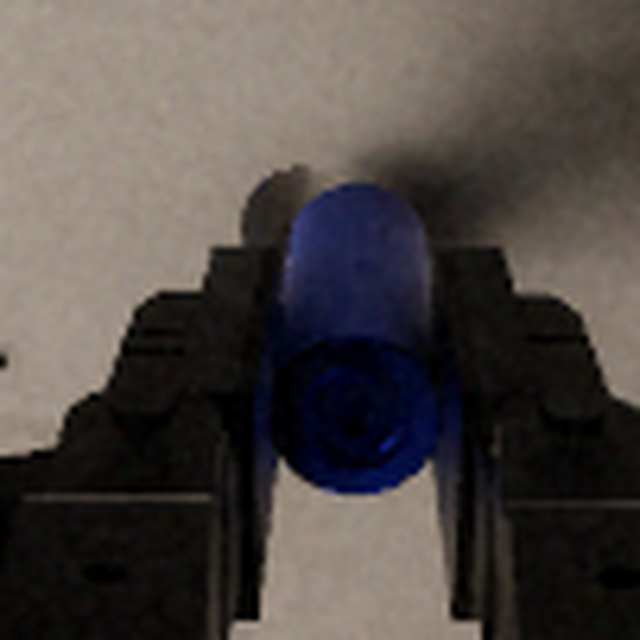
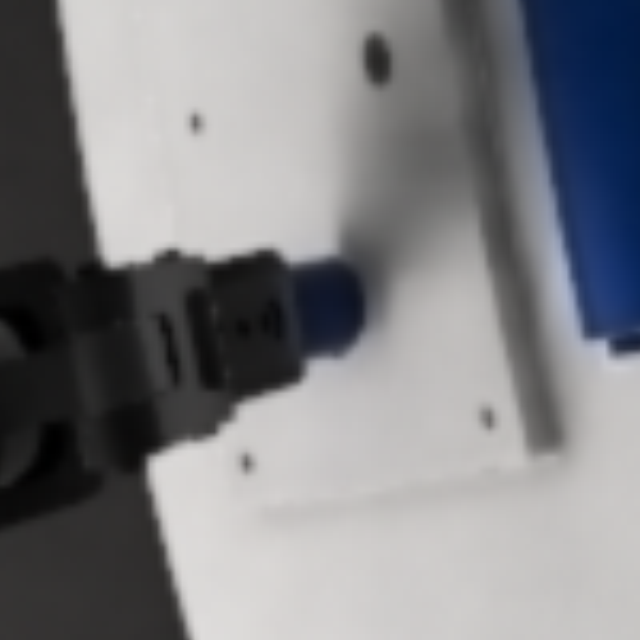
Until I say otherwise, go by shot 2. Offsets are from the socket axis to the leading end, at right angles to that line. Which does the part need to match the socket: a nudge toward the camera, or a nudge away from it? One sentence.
It needs a nudge away from the camera.
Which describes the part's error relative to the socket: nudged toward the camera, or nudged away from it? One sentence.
It's nudged toward the camera.
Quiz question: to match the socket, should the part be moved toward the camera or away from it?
Away from it
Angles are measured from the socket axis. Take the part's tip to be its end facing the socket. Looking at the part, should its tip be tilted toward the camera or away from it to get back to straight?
toward
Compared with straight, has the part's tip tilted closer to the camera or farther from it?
Farther from the camera.
